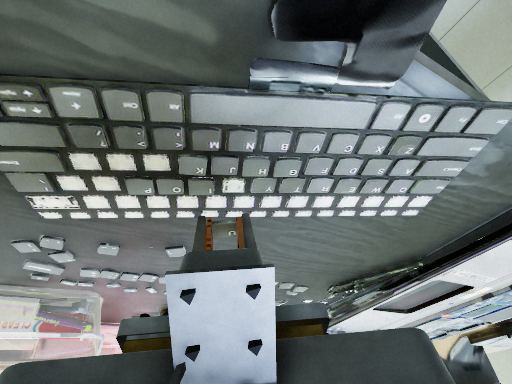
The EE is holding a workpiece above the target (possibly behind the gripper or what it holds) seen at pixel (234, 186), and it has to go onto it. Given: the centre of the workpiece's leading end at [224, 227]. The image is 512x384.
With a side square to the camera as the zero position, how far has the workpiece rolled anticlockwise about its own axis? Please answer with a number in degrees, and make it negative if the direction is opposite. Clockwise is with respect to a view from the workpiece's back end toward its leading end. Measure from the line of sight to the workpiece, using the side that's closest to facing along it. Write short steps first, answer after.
Across its leading end, its midline runs from [210, 228] to [238, 226]
Square to the camera, that would run from [210, 228] to [238, 226]
So it's rolled about 0°
=> 0
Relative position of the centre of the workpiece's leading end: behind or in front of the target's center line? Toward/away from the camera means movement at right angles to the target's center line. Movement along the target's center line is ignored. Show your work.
Leading end at [224, 227], target at [234, 186]
Gap along the axis ≈ 32.4 mm
Pushed straight on, it lands at [222, 182]
Its miss has a component of 5.0 px toward the viewer
Scale that way ≈ 1.0 px/mm
Offset = 5.0 / 1.0 = 5.0 mm
=> In front
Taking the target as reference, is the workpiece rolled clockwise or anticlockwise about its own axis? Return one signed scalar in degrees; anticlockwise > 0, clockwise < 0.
4
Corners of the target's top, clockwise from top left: [223, 179], [246, 180], [244, 193], [222, 193]
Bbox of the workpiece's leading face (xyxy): [209, 219, 238, 235]
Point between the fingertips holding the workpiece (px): [224, 226]
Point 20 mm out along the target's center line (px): [235, 213]
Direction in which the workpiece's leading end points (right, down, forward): [-0.09, -0.80, 0.60]
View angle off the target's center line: 52°
